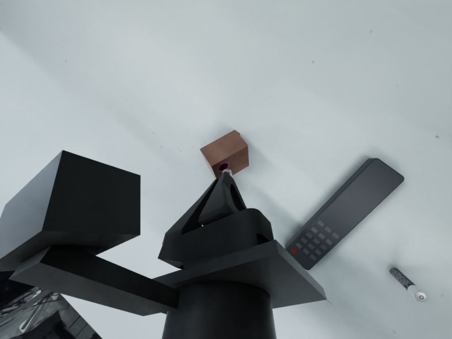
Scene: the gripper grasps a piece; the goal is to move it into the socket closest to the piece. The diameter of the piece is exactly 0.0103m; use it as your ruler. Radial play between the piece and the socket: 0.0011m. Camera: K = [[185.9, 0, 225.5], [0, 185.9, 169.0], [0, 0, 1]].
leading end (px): [226, 171]
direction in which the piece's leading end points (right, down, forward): [-0.07, -0.73, 0.68]
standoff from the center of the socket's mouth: 6.9 mm
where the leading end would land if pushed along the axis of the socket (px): [223, 166]
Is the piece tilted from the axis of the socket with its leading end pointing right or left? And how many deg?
Unclear from this view: somewhere between 15.0° right and 44.0° right. I'd look again from closer, or from another side.
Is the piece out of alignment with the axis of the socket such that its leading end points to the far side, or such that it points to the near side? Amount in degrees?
Unclear from this view: somewhere between 10.0° to the far side and 39.0° to the far side. I'd look again from closer, or from another side.
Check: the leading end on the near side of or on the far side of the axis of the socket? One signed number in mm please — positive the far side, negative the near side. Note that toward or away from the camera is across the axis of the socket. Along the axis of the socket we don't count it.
-0.2
